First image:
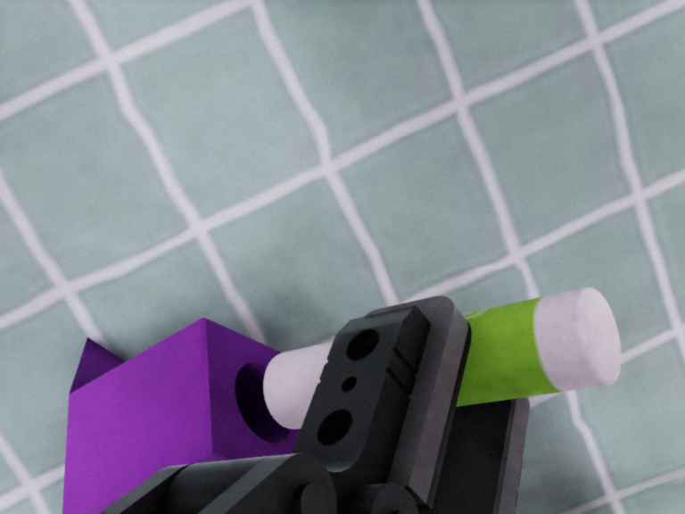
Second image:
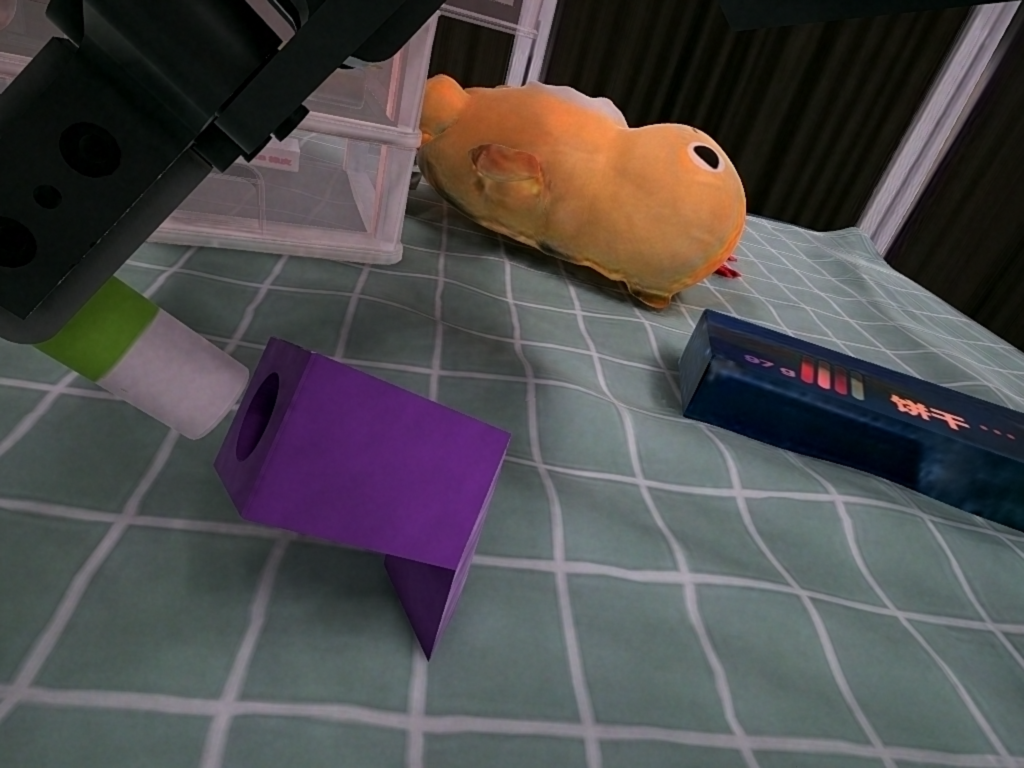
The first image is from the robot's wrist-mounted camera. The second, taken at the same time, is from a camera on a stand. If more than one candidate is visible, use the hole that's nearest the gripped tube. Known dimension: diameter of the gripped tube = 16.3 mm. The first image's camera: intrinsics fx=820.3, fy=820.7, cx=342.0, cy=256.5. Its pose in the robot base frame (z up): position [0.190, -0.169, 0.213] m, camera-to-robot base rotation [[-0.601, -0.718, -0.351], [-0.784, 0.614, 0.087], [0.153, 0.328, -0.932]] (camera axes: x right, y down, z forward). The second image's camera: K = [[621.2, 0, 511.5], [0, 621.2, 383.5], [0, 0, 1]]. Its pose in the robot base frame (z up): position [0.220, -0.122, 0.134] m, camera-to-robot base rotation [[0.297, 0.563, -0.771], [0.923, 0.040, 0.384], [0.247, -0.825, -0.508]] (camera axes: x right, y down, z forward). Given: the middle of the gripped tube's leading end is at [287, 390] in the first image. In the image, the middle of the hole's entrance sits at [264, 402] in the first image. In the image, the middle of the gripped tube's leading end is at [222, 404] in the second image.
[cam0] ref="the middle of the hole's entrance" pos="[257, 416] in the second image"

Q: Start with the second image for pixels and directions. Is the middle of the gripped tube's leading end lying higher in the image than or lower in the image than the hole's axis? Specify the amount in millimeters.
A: 0.0 mm
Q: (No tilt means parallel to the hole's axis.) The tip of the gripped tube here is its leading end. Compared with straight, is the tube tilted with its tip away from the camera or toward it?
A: It's tilted with its tip away from the camera.
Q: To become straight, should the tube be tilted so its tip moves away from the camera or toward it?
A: It should be tilted so its tip moves toward the camera.
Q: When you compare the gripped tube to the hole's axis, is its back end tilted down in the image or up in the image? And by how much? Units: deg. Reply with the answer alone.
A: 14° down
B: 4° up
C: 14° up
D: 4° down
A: C
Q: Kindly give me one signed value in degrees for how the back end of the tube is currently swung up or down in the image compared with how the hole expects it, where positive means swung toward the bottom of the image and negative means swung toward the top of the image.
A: -14°
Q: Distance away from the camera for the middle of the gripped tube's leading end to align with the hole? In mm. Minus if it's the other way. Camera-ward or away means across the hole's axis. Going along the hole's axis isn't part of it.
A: 0.0
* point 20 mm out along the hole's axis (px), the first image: [336, 367]
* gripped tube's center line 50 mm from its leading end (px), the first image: [496, 353]
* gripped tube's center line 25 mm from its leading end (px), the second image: [91, 321]
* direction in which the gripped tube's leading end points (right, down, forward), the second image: [0.63, 0.57, 0.53]
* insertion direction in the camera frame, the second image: [0.75, 0.36, 0.55]
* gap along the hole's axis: 6.7 mm
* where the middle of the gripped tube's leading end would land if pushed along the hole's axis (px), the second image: [257, 416]
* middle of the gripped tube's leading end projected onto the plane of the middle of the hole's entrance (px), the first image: [264, 402]
